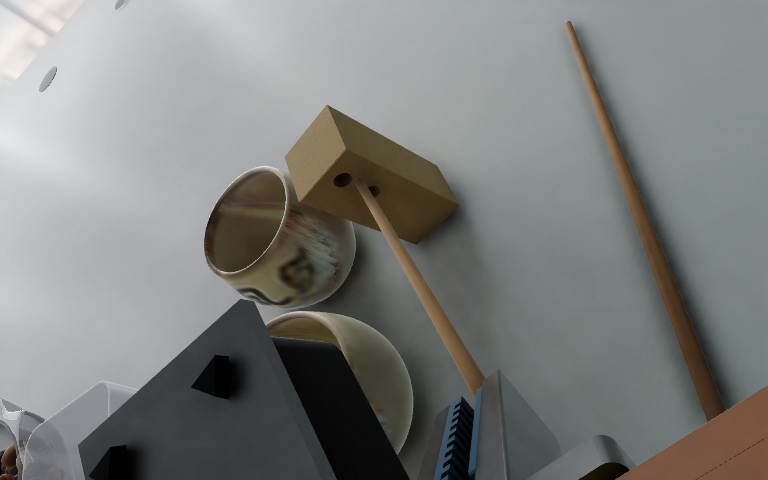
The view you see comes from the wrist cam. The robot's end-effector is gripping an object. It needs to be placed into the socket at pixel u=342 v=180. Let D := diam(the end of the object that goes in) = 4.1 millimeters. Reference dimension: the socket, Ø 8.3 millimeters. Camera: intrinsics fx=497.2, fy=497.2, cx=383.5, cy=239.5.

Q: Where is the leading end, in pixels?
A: [357, 179]
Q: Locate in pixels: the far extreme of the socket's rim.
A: [345, 186]
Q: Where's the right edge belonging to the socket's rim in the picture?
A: [351, 176]
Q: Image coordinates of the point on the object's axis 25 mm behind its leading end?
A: [378, 214]
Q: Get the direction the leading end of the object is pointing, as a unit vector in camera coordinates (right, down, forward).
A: [-0.37, -0.65, 0.67]
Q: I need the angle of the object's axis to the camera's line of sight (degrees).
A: 41
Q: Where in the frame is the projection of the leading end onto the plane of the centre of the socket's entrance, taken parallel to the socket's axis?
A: [356, 176]
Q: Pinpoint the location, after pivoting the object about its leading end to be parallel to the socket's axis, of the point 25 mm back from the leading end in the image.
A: [375, 221]
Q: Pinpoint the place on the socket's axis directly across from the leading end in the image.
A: [344, 183]
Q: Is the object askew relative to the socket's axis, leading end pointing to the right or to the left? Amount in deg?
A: 4° left
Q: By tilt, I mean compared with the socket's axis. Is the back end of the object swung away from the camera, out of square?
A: No
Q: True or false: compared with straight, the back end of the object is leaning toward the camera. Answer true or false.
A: true
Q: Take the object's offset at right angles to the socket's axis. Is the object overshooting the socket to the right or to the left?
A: right
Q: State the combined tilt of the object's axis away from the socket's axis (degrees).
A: 8
